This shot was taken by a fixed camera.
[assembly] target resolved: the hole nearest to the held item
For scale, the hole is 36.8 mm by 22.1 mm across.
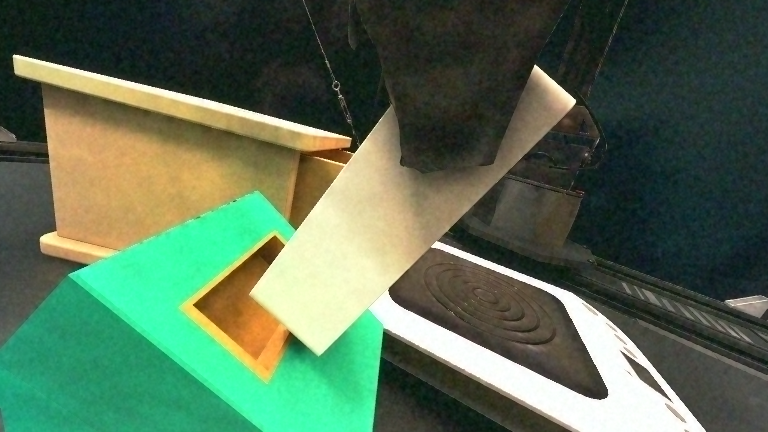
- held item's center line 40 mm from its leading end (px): (405, 189)
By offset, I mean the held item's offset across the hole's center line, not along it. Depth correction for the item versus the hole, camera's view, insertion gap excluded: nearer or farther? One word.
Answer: nearer
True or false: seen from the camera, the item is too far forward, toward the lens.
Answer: False
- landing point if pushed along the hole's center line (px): (297, 303)
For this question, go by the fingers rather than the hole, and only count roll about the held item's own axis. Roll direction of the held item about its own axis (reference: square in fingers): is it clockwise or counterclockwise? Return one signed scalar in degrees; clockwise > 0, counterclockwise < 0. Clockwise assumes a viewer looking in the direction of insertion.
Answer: 8.8
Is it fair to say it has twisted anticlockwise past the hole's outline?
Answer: No
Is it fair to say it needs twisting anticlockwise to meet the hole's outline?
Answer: Yes
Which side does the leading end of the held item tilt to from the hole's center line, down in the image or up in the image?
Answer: down
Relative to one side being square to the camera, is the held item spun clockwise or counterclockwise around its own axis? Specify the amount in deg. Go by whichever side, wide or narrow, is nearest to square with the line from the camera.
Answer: clockwise, 0.8°
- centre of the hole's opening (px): (272, 289)
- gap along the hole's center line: 0.0081 m
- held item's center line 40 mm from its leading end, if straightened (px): (428, 212)
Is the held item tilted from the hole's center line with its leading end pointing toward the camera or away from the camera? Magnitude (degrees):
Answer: away, 4.3°
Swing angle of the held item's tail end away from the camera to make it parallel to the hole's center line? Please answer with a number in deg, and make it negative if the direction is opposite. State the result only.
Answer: 4.3
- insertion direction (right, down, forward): [-0.78, 0.57, 0.26]
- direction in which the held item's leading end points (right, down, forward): [-0.63, 0.71, 0.32]
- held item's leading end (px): (316, 290)
